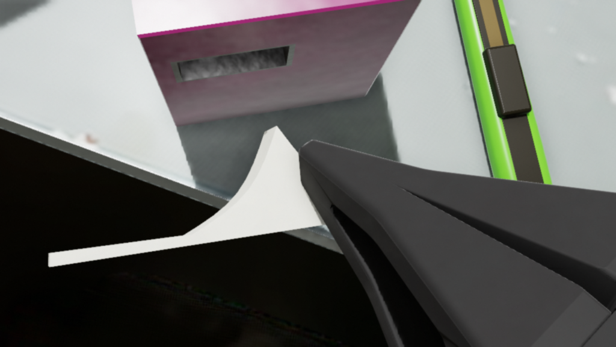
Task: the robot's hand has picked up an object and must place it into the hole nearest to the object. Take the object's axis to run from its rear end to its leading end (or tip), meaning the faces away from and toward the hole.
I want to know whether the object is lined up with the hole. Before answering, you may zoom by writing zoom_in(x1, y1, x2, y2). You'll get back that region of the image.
zoom_in(60, 17, 390, 347)
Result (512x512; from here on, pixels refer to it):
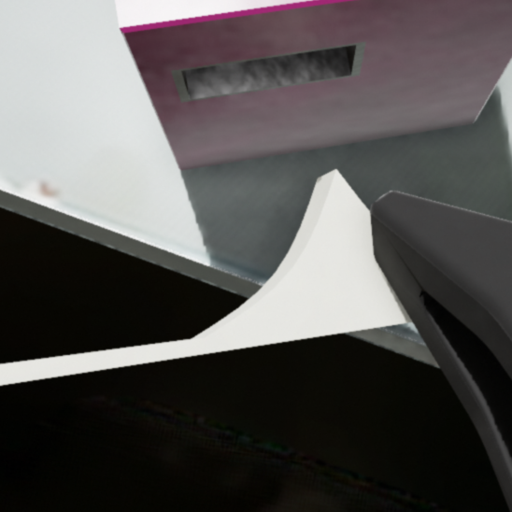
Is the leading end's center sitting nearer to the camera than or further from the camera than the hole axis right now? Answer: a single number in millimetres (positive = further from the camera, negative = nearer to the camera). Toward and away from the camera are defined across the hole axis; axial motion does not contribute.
13
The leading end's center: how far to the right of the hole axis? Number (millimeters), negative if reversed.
6
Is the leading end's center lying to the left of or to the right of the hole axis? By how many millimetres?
6 mm right
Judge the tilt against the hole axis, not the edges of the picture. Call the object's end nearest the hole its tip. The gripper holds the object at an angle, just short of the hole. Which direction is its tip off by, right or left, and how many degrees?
Right, 3 degrees
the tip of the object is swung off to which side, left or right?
right
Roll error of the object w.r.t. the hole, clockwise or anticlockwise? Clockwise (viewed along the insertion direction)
clockwise
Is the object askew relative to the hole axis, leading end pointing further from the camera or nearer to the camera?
nearer
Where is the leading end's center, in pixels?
(327, 173)
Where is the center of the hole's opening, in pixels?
(270, 73)
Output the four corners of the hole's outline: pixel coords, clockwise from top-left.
(181, 70), (356, 44), (351, 75), (189, 99)
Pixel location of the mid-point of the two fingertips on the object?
(380, 221)
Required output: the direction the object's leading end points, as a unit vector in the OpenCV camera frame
[-0.14, -0.99, 0.05]
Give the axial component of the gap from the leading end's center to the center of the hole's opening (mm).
14
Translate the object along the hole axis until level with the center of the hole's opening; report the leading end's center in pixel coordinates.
(312, 94)
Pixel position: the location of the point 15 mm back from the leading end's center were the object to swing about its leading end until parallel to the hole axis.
(343, 262)
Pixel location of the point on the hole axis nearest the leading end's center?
(286, 158)
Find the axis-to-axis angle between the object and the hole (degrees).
7
